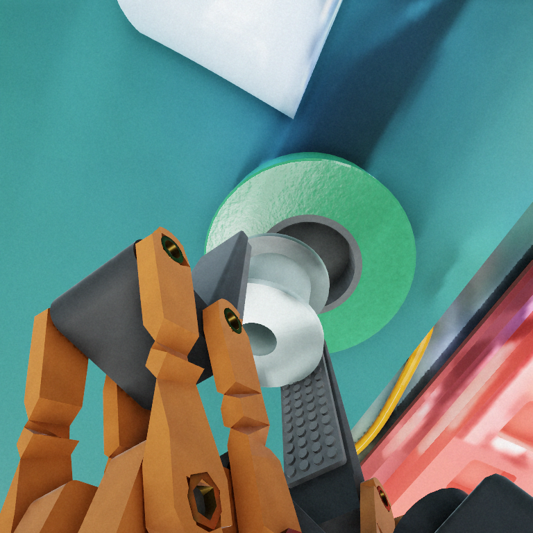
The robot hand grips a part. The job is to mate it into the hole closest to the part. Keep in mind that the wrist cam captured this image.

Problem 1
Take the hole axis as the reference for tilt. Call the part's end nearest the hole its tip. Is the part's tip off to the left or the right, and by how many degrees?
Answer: The right, 7°

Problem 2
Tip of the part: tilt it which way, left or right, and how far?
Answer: 7° to the left

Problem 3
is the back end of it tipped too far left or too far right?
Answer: left

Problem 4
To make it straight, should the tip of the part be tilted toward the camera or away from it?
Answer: The tip should be tilted 9° away from the camera.

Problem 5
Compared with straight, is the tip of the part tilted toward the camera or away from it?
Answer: The tip is tilted 9° toward the camera.

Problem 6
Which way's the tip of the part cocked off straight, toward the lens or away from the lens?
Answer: Toward

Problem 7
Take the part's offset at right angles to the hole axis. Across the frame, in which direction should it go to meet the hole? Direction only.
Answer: right

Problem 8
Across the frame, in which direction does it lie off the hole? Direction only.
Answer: left

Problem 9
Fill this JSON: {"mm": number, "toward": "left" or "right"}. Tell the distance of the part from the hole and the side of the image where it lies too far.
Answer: {"mm": 15.8, "toward": "left"}

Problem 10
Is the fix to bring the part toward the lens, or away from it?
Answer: Away from the lens, 5.0 mm.

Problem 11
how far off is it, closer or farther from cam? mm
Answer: closer, 5.0 mm

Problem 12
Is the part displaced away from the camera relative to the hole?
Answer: No
